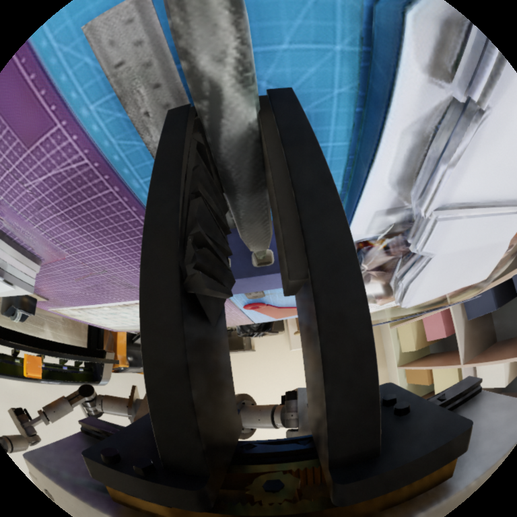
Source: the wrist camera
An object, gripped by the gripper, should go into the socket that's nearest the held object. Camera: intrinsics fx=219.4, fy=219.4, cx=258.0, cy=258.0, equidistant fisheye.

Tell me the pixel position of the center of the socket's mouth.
(262, 258)

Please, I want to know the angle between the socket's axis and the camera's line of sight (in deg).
26

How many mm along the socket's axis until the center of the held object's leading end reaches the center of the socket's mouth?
16.7 mm

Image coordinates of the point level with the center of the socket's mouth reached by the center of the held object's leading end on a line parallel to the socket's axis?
(265, 269)

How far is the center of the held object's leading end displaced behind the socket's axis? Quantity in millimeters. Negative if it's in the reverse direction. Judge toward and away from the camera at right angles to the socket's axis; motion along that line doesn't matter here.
-8.2

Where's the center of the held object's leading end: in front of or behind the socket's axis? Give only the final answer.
in front

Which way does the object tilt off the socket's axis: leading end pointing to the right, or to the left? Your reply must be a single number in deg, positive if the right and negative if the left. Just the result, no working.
-1

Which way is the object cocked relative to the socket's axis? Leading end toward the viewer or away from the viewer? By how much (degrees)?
1 deg away

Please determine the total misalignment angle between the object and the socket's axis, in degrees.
2
